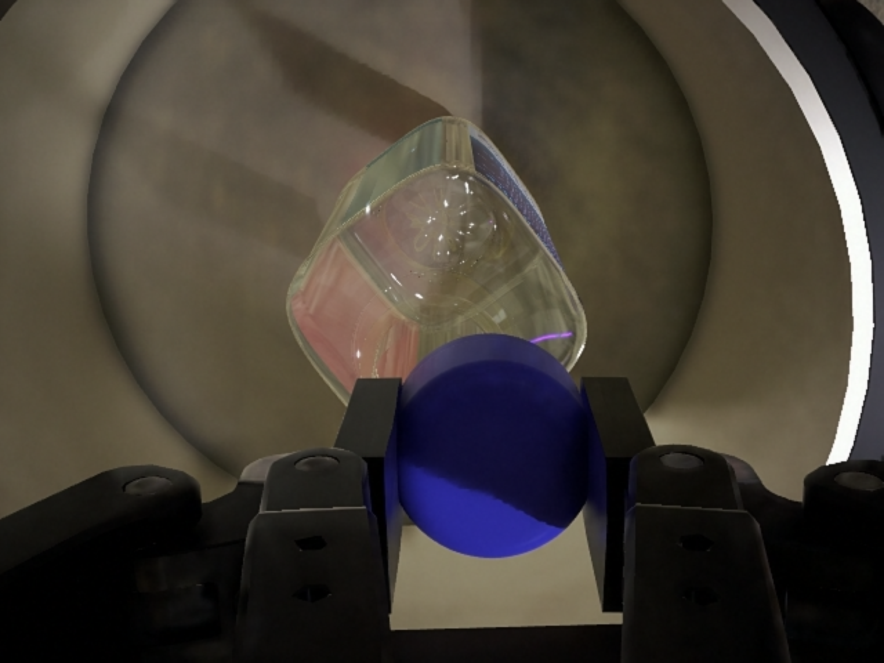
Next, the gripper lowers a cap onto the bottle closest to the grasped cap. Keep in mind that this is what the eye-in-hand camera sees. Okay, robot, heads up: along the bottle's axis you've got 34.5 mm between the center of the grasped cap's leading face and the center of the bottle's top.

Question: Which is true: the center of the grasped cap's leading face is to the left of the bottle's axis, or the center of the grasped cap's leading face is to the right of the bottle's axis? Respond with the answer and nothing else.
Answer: Right

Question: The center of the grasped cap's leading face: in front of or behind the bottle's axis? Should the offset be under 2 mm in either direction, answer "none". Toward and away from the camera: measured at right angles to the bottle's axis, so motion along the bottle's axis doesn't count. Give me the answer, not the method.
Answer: In front

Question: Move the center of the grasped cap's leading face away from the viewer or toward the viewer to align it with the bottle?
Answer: Away

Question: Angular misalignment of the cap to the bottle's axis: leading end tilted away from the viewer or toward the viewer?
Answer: Away

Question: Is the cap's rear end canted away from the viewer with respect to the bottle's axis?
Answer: No

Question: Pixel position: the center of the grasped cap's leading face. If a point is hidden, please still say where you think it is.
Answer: (488, 426)

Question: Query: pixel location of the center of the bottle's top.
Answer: (434, 391)

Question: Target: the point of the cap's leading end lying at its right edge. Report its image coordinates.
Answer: (585, 423)

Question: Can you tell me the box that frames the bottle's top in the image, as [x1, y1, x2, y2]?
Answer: [369, 329, 499, 451]

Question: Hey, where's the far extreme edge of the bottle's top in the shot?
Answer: (436, 451)

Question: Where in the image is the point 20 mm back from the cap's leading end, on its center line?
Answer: (493, 469)

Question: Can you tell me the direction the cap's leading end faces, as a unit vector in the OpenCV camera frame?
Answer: [0.01, -0.22, 0.97]

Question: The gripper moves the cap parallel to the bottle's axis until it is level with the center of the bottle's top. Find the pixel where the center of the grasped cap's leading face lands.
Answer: (482, 356)

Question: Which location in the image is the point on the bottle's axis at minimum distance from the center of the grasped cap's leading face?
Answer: (432, 467)
